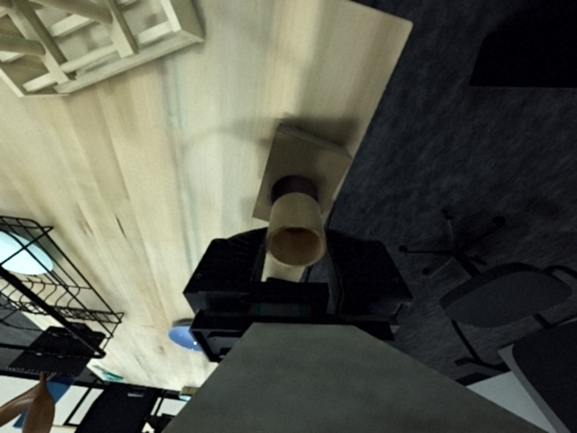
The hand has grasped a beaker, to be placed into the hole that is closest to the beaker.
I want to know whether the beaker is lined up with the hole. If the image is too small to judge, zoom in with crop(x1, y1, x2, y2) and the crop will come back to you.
crop(230, 150, 360, 280)
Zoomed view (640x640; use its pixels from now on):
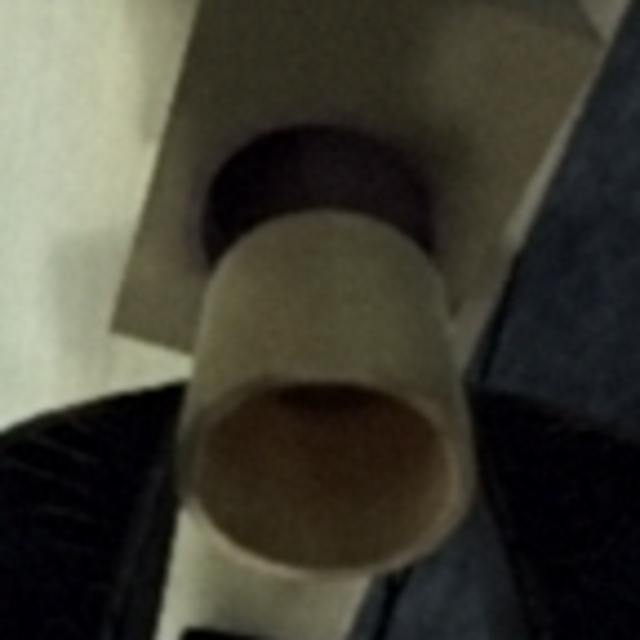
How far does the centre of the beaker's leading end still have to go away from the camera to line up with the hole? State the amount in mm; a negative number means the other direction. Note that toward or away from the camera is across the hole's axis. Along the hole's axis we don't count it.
-12.4
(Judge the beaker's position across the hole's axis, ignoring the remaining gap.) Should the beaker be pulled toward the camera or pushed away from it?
pulled
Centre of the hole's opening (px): (316, 235)
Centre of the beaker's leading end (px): (325, 315)
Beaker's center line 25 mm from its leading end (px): (324, 380)
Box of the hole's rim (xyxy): [199, 124, 436, 331]
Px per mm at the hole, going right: 4.0
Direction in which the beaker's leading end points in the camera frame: [0.04, -0.58, 0.81]
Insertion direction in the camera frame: [0.06, -0.58, 0.82]
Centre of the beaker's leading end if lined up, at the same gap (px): (314, 271)
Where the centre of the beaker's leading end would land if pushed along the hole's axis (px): (327, 278)
